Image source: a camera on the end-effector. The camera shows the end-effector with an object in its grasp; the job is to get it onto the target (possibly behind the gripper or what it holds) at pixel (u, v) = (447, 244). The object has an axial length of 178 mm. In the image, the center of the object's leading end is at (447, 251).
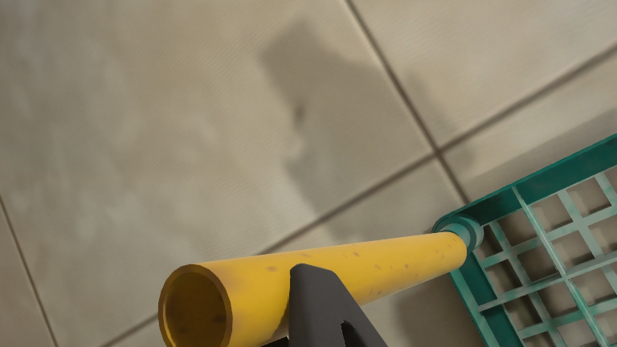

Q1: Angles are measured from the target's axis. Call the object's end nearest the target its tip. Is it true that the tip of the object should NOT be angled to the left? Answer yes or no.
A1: no
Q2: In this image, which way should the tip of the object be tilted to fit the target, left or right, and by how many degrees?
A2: Left, 4.2 degrees
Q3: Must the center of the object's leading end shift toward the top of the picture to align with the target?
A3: Yes
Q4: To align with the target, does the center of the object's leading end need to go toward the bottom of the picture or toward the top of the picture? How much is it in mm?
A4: 1.6 mm up
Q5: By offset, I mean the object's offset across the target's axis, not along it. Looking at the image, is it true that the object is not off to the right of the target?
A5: No
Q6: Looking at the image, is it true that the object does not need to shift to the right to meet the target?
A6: Yes
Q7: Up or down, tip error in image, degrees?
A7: Down 6.3°
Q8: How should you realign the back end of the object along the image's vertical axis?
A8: Tilt it down
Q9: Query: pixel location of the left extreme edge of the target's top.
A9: (432, 243)
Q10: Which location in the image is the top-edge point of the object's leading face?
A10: (447, 231)
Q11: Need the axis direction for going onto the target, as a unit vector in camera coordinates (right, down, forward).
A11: [0.46, -0.04, 0.89]
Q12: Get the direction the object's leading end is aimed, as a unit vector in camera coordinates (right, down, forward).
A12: [0.52, 0.07, 0.85]
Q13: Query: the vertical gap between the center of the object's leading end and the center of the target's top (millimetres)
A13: 9.4
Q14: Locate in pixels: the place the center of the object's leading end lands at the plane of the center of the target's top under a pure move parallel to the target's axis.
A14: (450, 247)
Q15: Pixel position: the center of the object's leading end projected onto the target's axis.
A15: (443, 247)
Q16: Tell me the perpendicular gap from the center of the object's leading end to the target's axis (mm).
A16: 2.3
